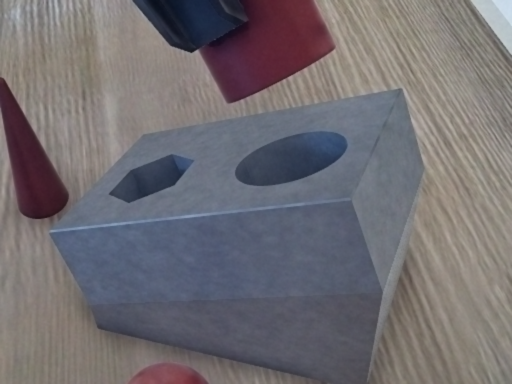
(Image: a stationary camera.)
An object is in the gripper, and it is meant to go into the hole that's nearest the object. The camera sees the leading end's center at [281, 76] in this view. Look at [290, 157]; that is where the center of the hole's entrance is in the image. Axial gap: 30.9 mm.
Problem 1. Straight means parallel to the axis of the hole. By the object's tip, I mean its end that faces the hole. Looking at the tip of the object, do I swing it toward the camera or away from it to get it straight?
Away
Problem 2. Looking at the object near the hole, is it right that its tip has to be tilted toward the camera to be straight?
No
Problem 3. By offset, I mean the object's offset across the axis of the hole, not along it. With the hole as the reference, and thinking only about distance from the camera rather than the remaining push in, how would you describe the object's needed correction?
Further from the camera
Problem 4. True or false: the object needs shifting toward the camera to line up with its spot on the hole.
False
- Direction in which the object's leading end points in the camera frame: [0.47, 0.86, 0.22]
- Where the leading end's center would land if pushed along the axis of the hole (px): [310, 157]
